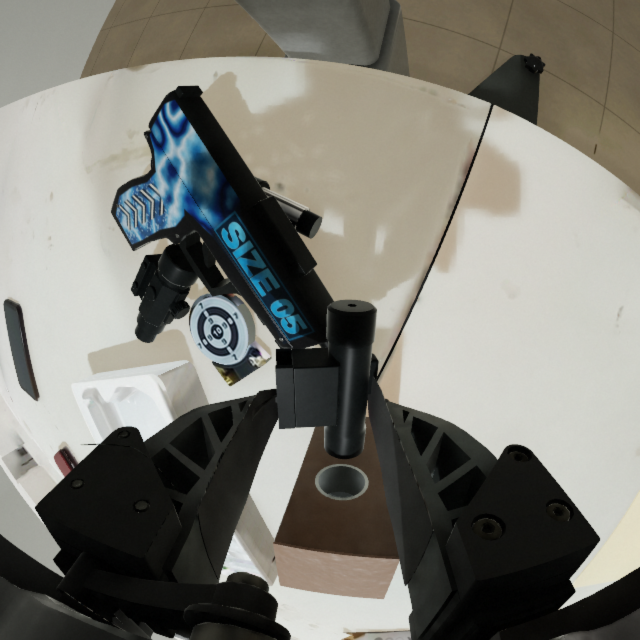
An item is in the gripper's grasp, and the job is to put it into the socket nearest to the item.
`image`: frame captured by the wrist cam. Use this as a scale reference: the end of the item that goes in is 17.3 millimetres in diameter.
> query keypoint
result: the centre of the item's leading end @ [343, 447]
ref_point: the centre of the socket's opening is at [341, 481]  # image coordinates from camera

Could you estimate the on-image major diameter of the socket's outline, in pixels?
47

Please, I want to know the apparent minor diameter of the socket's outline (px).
31

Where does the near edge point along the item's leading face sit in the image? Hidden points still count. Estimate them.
[342, 460]

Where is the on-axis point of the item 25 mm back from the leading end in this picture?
[347, 400]

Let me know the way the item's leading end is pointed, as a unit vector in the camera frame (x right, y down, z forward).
[-0.01, 0.94, 0.33]

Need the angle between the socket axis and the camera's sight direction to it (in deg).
45

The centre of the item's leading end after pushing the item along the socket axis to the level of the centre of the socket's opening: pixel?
[341, 474]

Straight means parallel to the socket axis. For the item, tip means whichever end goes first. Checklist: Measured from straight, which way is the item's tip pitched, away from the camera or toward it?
The tip is pitched 4° away from the camera.

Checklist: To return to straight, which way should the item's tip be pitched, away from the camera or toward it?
The tip should be pitched 4° toward the camera.

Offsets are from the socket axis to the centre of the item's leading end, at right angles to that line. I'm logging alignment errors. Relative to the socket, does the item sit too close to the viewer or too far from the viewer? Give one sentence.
It sits too far from the viewer.
